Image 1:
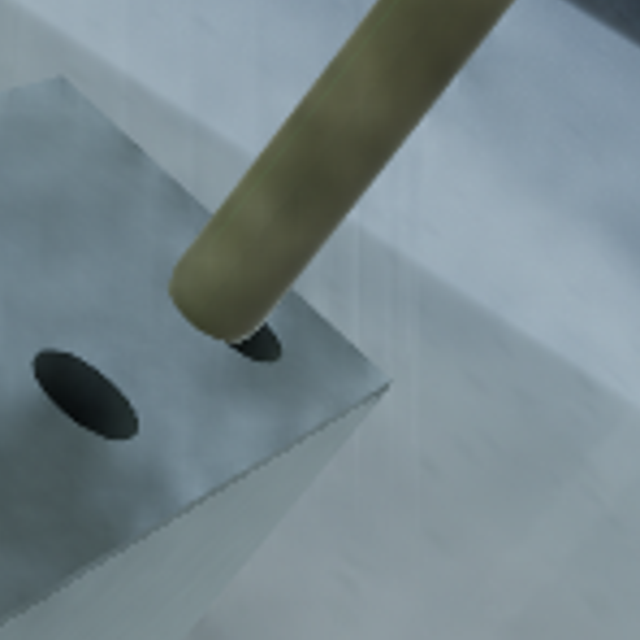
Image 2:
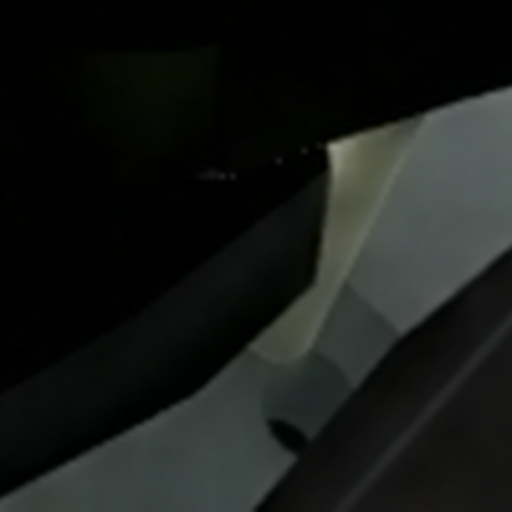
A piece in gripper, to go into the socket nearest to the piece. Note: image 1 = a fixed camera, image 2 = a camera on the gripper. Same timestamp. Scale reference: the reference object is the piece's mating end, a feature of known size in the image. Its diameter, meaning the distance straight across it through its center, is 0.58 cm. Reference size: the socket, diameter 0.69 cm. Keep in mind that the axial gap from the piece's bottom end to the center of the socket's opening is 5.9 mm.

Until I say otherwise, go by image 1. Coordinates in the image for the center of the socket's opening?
(85, 394)

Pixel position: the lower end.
(201, 317)

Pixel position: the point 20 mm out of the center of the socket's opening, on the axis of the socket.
(300, 117)

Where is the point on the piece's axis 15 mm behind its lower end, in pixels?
(361, 111)

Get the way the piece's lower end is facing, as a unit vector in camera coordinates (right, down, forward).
[-0.56, 0.77, 0.31]

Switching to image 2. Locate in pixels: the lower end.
(277, 323)

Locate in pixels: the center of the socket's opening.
(308, 404)

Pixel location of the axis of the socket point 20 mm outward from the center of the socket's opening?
(337, 349)

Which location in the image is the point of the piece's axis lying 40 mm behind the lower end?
(332, 197)

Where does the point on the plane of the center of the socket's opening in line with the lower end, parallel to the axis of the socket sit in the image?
(269, 339)

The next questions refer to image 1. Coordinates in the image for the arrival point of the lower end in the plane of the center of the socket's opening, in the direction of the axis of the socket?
(140, 394)

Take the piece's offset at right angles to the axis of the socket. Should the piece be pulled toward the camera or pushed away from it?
pulled

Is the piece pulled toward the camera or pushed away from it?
pushed

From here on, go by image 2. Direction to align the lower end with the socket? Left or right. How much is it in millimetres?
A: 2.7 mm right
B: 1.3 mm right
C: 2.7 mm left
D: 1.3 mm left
A

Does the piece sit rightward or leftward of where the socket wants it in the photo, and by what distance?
Leftward, 2.7 mm
